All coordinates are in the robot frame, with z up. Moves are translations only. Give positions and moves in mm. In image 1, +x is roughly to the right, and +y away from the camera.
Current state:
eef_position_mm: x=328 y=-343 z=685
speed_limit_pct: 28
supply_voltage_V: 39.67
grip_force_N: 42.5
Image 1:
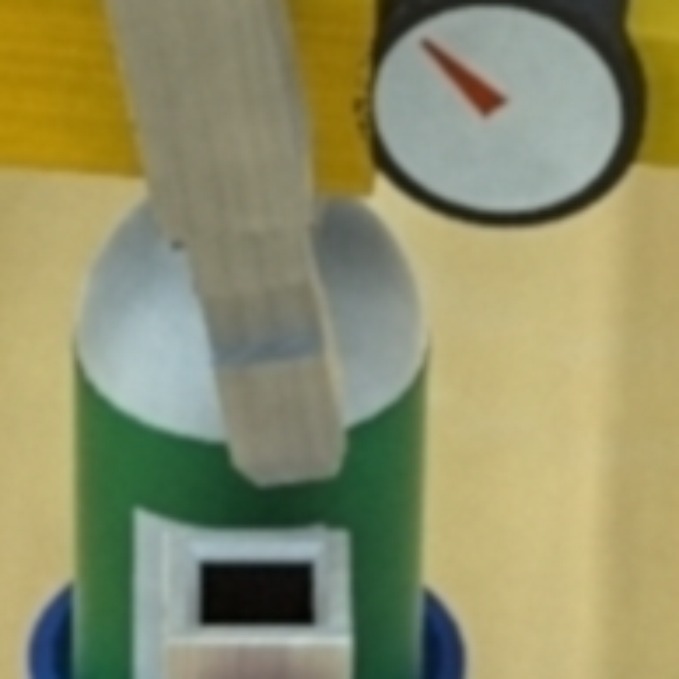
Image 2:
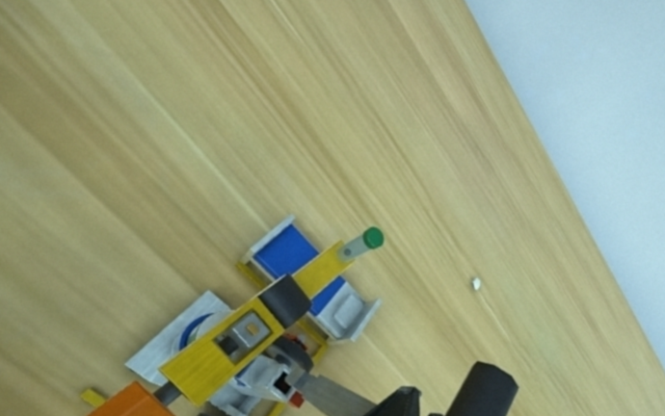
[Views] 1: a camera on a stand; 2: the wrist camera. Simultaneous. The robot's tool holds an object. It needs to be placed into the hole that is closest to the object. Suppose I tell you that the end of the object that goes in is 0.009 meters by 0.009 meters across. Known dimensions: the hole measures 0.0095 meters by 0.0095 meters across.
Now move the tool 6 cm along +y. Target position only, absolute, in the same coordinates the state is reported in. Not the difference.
x=328 y=-283 z=685
